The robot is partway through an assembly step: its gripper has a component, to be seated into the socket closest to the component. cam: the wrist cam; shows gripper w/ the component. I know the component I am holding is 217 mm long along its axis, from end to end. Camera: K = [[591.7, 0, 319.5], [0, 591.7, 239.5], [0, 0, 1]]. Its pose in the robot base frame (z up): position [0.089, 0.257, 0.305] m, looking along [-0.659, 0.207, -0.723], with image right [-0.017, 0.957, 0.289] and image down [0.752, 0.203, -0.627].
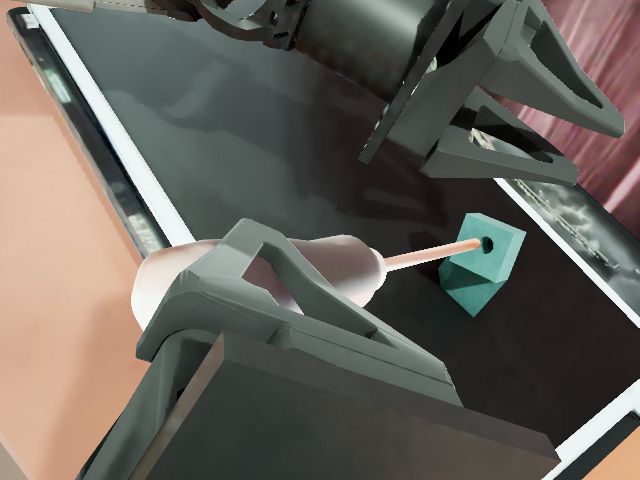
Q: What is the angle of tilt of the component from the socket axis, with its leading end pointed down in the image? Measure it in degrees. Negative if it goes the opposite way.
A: 0

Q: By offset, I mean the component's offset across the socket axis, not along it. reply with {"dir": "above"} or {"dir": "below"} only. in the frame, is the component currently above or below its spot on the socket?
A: {"dir": "above"}

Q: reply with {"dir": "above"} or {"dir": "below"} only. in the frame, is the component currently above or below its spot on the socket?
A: {"dir": "above"}

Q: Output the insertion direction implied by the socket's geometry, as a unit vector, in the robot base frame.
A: [-0.57, 0.75, -0.34]

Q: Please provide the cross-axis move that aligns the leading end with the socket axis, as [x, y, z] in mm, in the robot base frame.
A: [2.4, 2.6, 1.7]

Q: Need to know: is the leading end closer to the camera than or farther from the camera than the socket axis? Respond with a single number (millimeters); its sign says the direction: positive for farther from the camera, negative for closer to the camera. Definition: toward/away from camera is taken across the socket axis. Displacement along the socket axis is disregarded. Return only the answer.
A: 3.4

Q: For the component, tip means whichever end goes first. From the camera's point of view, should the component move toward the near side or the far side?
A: Toward the near side.

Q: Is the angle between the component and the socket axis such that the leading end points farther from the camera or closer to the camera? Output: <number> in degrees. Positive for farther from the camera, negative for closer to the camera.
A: 1

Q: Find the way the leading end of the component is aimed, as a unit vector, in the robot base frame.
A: [-0.58, 0.74, -0.35]
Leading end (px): [475, 243]
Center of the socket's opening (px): [485, 245]
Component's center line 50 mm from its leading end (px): [433, 250]
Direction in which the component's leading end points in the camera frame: [0.61, -0.06, 0.79]
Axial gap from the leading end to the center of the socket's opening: 4.9 mm
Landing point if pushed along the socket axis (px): [479, 243]
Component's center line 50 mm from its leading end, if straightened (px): [432, 250]
